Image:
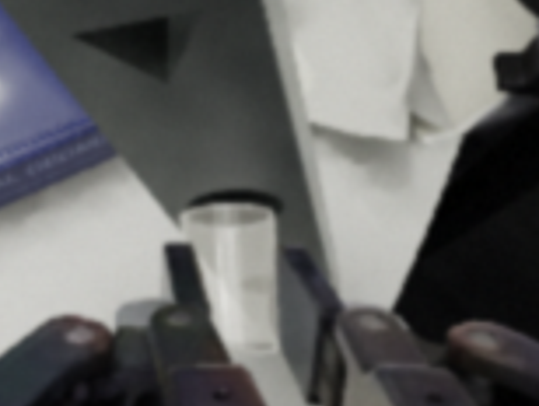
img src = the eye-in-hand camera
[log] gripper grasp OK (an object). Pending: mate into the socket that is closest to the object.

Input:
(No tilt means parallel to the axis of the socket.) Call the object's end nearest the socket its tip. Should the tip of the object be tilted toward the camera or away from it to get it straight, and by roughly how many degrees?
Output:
Away from the camera, 6°

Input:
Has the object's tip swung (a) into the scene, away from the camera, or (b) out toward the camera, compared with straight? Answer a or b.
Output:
b

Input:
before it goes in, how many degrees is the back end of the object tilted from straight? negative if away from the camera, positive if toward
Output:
-6°

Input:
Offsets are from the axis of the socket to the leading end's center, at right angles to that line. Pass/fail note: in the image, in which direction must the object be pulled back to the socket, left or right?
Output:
Right
